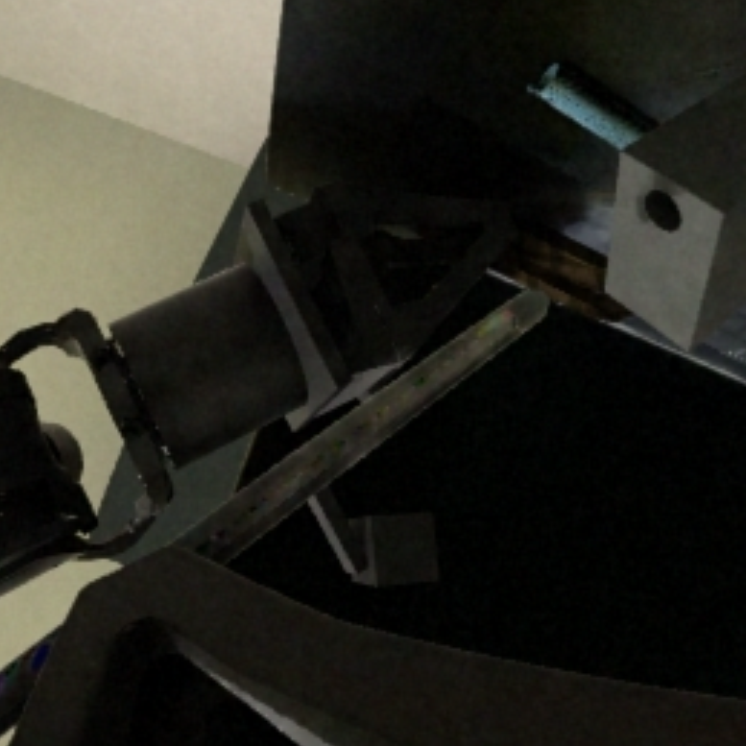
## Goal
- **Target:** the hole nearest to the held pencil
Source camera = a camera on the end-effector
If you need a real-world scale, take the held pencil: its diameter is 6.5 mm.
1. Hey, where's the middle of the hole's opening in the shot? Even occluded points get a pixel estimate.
(662, 211)
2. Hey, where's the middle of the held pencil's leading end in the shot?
(539, 300)
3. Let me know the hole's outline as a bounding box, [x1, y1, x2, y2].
[644, 189, 681, 232]
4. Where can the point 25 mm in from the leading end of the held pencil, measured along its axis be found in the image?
(468, 352)
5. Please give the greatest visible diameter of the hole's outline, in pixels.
47
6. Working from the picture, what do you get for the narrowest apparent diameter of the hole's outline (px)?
30
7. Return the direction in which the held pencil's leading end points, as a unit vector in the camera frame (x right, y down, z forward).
[0.52, -0.43, 0.74]
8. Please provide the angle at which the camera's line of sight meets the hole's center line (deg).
50
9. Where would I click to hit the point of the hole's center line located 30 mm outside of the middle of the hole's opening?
(568, 279)
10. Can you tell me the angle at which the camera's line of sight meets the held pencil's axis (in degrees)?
38
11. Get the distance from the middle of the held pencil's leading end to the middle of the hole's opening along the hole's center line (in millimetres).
36
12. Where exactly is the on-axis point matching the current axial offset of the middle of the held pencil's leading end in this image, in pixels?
(548, 294)
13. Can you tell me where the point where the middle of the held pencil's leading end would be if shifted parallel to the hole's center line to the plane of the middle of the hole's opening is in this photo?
(651, 218)
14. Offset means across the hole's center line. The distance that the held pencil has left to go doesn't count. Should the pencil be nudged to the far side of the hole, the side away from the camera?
No
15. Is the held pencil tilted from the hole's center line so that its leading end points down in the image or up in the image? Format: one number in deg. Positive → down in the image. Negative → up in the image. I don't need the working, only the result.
0
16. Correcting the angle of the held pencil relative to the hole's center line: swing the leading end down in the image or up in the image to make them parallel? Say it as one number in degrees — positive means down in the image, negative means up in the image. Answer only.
0
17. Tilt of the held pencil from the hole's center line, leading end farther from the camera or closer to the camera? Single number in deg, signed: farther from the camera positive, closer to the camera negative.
23
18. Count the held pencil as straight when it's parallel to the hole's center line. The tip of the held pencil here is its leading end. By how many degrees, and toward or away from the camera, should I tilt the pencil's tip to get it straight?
23 degrees, toward the camera.
